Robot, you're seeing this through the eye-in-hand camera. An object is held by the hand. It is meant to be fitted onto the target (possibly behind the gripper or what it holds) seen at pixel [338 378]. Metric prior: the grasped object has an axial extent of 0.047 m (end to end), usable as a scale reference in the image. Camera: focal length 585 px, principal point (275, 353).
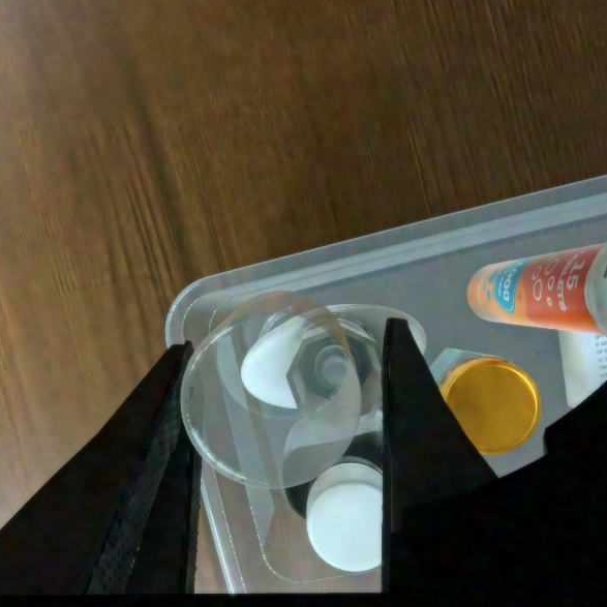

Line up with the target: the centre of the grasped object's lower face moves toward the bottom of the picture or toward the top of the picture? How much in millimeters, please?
6 mm down

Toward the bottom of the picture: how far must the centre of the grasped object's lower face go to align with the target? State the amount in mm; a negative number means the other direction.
6

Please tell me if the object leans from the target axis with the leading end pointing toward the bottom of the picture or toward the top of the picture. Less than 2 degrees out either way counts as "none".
Up

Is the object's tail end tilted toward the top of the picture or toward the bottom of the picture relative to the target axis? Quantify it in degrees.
4.0 degrees down

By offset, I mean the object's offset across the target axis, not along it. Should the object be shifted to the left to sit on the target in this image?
No

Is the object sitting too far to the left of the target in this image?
Yes

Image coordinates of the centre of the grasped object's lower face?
(282, 356)

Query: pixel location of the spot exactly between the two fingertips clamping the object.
(282, 367)

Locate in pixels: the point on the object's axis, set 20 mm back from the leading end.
(278, 372)

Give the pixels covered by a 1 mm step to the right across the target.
4.1

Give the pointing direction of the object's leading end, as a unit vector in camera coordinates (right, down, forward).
[0.06, -0.16, 0.99]

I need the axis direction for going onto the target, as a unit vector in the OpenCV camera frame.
[0.07, -0.09, 0.99]
